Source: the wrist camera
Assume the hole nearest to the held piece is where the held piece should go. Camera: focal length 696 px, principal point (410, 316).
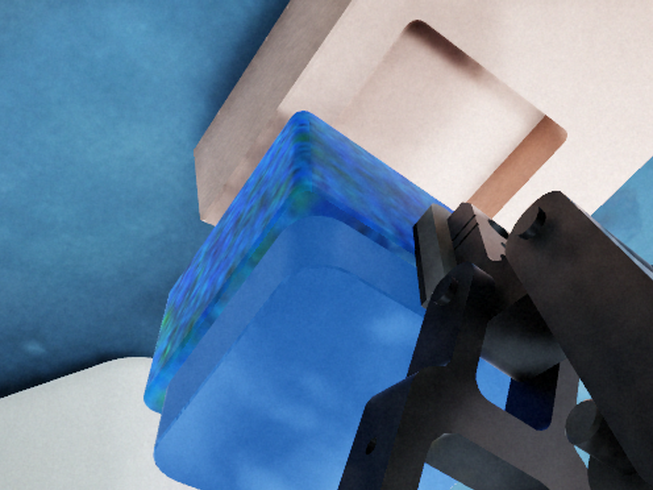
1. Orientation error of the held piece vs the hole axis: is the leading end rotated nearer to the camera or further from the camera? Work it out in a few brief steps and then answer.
Leading end at (334, 269)
50 mm back along its center line: (346, 393)
If it were straight, that would be at (376, 418)
The difference has a component of 29.3 px nearer to the camera
At about 2.78 px/mm, that's 29.3 / 2.78 = 10.5 mm
Its back end leans asin(10.5 / 50) = 12° that way, so its leading end points further from the camera
Answer: further
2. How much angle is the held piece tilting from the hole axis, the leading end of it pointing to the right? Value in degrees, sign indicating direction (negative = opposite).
4
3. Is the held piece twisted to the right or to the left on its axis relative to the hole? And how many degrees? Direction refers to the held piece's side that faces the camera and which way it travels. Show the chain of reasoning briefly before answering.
Across its leading end, its midline runs from (227, 208) to (425, 322)
Matched to the hole, that would run from (226, 209) to (426, 321)
So it's rolled about 1° to the right
Answer: right, 1°
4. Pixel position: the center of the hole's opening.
(426, 168)
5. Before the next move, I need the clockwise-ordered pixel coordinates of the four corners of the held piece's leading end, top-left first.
(299, 103), (499, 241), (360, 394), (164, 298)
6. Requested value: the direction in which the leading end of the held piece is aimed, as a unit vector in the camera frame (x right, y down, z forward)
[-0.14, -0.58, 0.80]
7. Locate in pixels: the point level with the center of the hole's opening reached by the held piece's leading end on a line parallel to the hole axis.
(316, 206)
